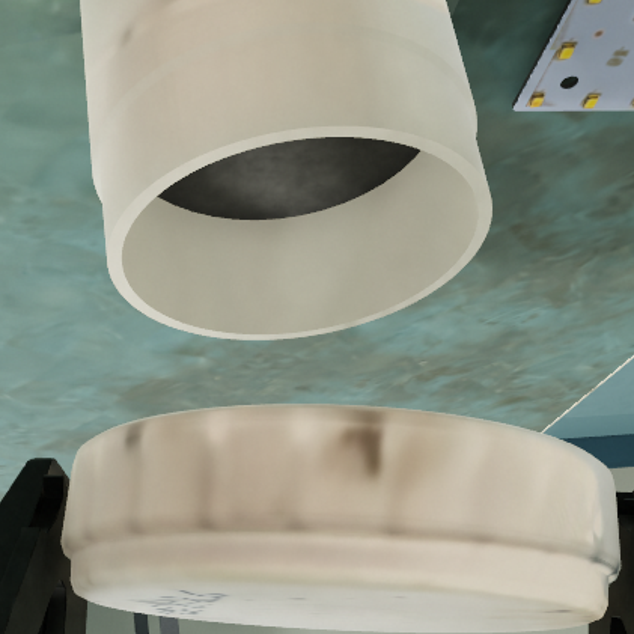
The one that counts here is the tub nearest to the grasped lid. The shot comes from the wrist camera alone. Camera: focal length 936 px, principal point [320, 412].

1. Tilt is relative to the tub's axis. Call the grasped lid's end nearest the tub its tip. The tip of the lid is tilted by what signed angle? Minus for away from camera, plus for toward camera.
+4°

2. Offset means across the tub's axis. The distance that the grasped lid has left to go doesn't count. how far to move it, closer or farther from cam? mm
farther, 5 mm

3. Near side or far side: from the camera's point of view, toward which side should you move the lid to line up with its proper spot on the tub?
Far side

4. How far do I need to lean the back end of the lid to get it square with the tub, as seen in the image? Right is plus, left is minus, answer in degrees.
12°

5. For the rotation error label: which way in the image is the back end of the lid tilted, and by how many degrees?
Left, 12°

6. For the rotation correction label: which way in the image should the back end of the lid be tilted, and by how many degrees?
Right, 12°
